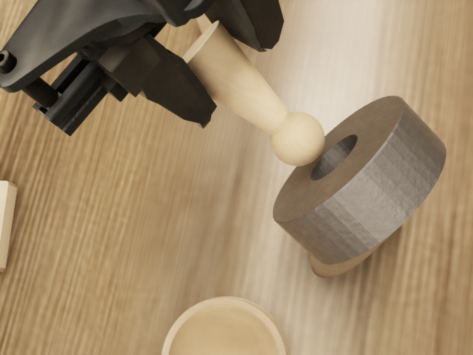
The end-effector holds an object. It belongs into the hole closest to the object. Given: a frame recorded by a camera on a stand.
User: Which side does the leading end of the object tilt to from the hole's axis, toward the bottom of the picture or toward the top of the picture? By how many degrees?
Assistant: 3 degrees up
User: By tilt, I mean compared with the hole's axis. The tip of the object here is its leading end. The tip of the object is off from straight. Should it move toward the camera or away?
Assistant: toward
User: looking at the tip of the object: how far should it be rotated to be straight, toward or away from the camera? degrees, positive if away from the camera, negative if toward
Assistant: -6°
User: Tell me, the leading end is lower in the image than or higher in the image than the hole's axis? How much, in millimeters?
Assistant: 4.0 mm lower
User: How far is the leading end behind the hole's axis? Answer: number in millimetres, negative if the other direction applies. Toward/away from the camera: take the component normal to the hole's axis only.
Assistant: 7.3
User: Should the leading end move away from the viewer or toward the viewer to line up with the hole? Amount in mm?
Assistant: 7.3 mm toward
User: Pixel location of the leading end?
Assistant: (316, 155)
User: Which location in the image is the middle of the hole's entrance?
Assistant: (333, 157)
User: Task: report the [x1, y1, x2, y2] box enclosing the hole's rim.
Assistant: [310, 134, 357, 180]
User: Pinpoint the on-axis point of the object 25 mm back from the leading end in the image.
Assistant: (268, 113)
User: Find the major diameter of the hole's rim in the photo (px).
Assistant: 63
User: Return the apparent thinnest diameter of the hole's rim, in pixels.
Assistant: 18
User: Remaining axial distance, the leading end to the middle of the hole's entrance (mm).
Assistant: 3.0 mm
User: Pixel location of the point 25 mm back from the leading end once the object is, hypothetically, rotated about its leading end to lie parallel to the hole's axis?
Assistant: (269, 109)
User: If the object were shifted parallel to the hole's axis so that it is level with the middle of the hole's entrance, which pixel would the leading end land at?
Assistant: (321, 161)
